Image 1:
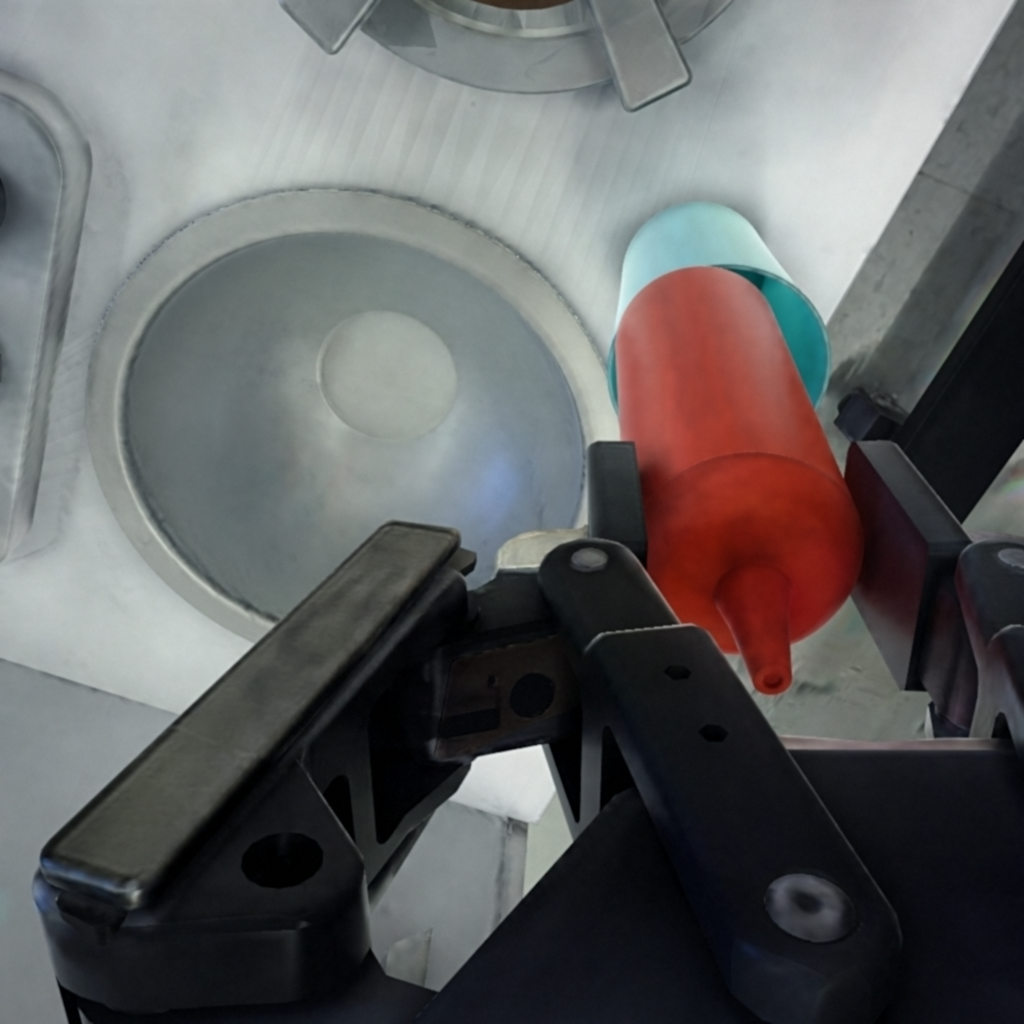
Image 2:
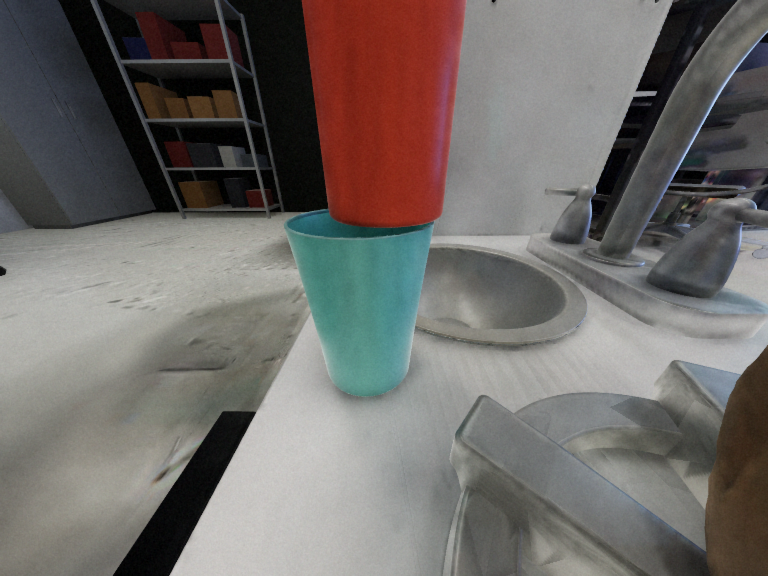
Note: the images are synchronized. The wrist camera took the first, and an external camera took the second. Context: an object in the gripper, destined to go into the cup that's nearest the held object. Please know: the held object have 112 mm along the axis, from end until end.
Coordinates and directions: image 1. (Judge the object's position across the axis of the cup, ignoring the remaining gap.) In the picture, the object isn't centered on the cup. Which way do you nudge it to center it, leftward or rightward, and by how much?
Rightward, 3 mm
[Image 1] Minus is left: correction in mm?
3 mm
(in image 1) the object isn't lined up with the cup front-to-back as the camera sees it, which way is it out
forward, toward the camera
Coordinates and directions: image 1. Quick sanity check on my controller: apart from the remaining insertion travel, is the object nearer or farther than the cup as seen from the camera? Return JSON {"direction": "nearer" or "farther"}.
{"direction": "nearer"}
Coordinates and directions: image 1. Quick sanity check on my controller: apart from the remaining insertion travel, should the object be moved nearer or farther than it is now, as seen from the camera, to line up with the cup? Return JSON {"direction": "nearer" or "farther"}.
{"direction": "farther"}
